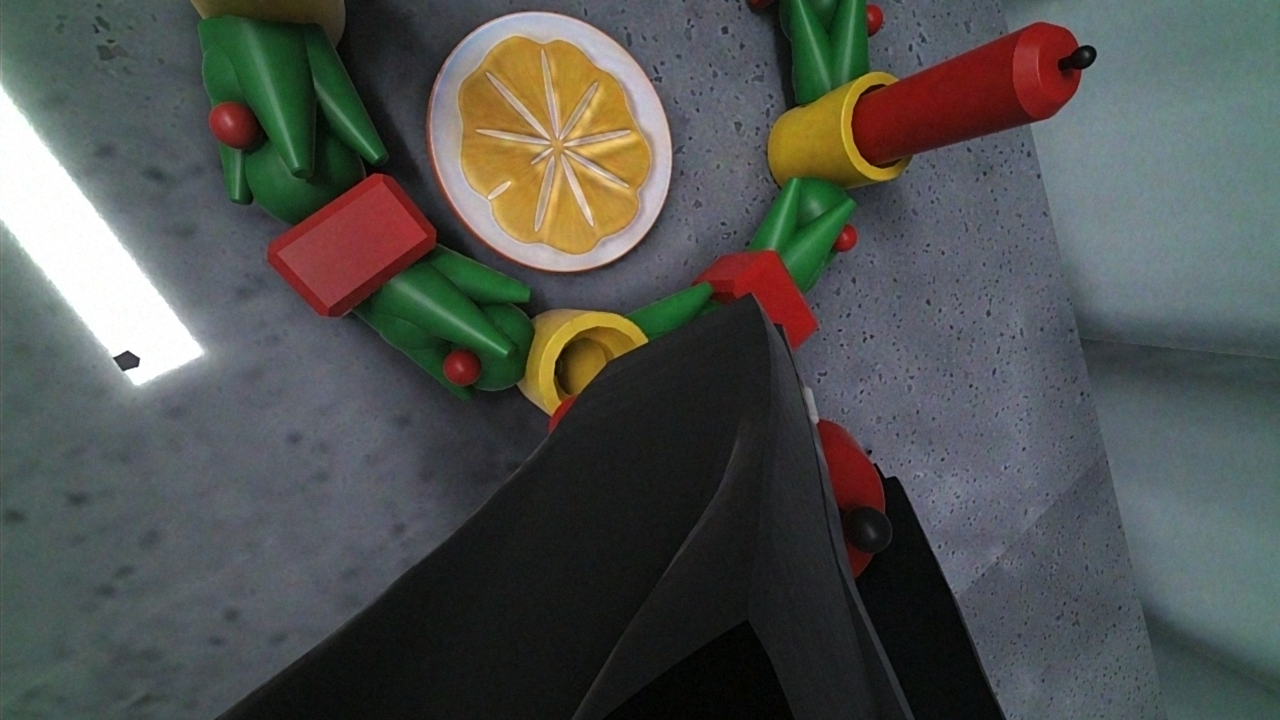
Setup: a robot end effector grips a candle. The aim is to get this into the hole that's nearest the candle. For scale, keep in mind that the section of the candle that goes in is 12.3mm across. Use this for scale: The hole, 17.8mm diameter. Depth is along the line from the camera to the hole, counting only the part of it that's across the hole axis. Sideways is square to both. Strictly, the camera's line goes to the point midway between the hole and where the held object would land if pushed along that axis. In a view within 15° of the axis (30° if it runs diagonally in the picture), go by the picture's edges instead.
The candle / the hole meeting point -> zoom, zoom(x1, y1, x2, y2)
zoom(370, 200, 720, 550)
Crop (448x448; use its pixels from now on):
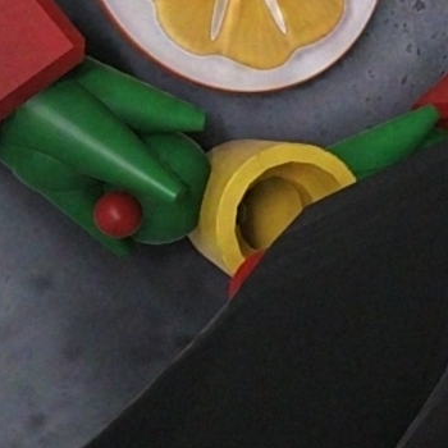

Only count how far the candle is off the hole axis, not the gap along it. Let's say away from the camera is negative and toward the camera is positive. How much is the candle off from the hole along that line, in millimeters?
+0.9 mm

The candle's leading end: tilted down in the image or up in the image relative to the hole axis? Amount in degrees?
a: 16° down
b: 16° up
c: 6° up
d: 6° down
d

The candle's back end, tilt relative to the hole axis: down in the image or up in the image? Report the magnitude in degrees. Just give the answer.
6° up

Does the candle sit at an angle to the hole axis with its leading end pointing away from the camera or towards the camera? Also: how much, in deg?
0°
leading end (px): (267, 291)
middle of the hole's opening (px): (295, 223)
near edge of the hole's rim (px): (243, 194)
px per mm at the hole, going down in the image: 6.7
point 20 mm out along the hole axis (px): (349, 244)
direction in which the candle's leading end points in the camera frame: [-0.45, -0.02, 0.89]
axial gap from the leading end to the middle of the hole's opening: 5.4 mm
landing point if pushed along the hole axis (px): (256, 283)
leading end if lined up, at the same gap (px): (308, 228)
